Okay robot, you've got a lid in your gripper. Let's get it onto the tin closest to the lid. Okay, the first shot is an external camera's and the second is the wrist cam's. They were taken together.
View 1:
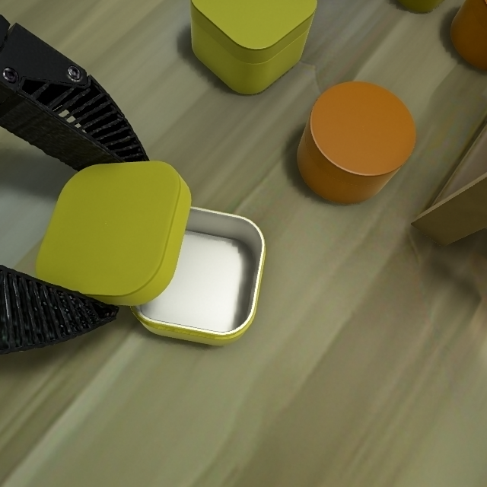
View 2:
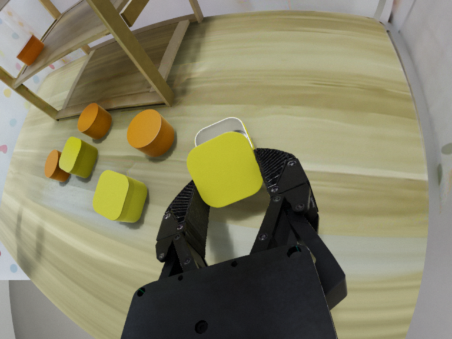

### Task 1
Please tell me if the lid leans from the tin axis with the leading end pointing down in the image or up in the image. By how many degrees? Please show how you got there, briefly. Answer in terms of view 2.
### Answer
Leading end at (226, 168)
10 mm back along its center line: (223, 170)
If it were straight, that would be at (222, 165)
The difference has a component of 5.0 px down in the image
At about 1.18 px/mm, that's 5.0 / 1.18 = 4.2 mm
Its top leans asin(4.2 / 10) = 25° that way, so its leading end points up in the image
Answer: up, 25°

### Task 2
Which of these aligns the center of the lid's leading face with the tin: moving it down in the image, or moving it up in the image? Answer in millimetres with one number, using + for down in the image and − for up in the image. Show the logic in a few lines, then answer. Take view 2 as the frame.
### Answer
Leading end at (226, 168), tin at (222, 144)
Gap along the axis ≈ 15.1 mm
Pushed straight on, it lands at (230, 173)
Its miss has a component of 30.0 px down in the image
Scale that way ≈ 1.0 px/mm
Offset = 30.0 / 1.0 = 30.0 mm
Answer: -30.0
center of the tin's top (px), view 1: (198, 266)
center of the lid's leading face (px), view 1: (121, 236)
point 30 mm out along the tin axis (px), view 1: (198, 244)
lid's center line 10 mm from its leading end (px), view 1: (107, 224)
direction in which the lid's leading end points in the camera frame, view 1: [0.32, 0.43, 0.84]
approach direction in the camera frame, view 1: [-0.09, 0.31, 0.95]
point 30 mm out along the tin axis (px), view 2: (212, 130)
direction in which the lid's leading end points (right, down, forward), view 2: [0.17, -0.15, 0.97]
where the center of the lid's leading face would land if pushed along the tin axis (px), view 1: (127, 248)

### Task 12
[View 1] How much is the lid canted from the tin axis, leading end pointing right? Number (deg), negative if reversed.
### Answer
+20
